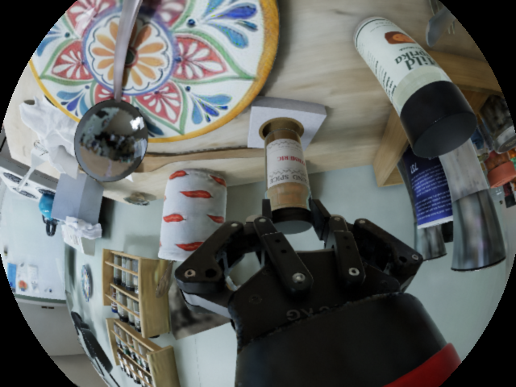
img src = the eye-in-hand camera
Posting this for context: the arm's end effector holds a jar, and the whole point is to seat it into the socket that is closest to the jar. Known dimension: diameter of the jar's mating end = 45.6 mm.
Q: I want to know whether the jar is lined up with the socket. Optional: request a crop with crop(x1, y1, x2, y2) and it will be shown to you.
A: crop(150, 70, 330, 250)
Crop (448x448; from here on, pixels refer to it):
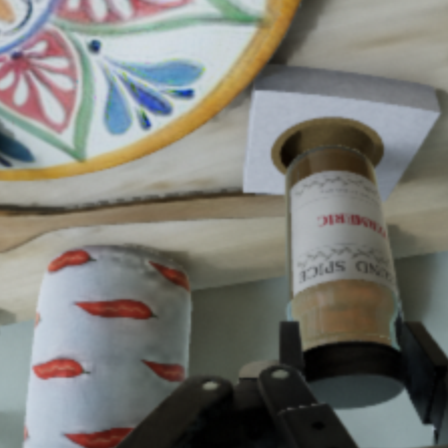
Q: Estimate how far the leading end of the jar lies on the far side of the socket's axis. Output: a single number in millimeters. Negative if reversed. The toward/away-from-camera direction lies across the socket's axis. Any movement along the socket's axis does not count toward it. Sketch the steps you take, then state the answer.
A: Leading end at (330, 176), socket at (327, 154)
Gap along the axis ≈ 7.3 mm
Pushed straight in, it lands at (328, 165)
Its miss has a component of 10.7 px away from the camera
Scale that way ≈ 1.17 px/mm
Offset = 10.7 / 1.17 = 9.1 mm
Answer: 9.1
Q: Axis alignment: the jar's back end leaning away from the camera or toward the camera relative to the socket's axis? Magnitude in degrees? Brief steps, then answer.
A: If it were straight, the jar would be seen about 55° from end-on
It's seen about 45° from end-on
Its back end leans 55 - 45 = 10° toward the camera, so its leading end points away from the camera
Answer: toward, 10°
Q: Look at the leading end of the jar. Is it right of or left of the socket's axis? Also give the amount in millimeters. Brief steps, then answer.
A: Leading end at (330, 176), socket at (327, 154)
Gap along the axis ≈ 7.3 mm
Pushed straight in, it lands at (328, 165)
Its miss has a component of 0.2 px right
Scale that way ≈ 1.99 px/mm
Offset = 0.2 / 1.99 = 0.1 mm
Answer: right, 0.1 mm
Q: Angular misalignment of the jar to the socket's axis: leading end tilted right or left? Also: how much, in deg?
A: left, 1°
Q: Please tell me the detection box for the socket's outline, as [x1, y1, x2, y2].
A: [280, 123, 374, 180]
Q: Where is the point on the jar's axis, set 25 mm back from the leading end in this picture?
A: (334, 213)
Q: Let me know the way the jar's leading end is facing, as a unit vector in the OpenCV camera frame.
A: [0.01, -0.87, 0.49]
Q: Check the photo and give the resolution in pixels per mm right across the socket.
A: 2.0
